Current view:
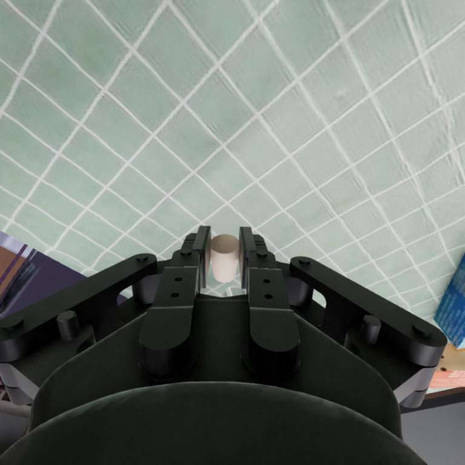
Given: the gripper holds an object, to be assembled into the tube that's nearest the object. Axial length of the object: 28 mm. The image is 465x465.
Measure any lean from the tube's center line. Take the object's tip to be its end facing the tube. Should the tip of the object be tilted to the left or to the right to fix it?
The tip should be tilted to the right.
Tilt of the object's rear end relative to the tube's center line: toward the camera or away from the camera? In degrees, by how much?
away, 1 degree
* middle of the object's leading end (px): [224, 274]
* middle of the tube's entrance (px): [233, 296]
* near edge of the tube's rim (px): [236, 305]
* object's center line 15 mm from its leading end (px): [224, 258]
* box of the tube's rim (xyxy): [222, 286, 245, 306]
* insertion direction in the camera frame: [0.16, 0.74, 0.65]
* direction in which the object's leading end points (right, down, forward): [-0.03, 0.79, 0.61]
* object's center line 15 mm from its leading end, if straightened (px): [220, 259]
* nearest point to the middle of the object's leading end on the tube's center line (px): [227, 274]
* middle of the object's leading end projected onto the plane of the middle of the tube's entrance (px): [230, 296]
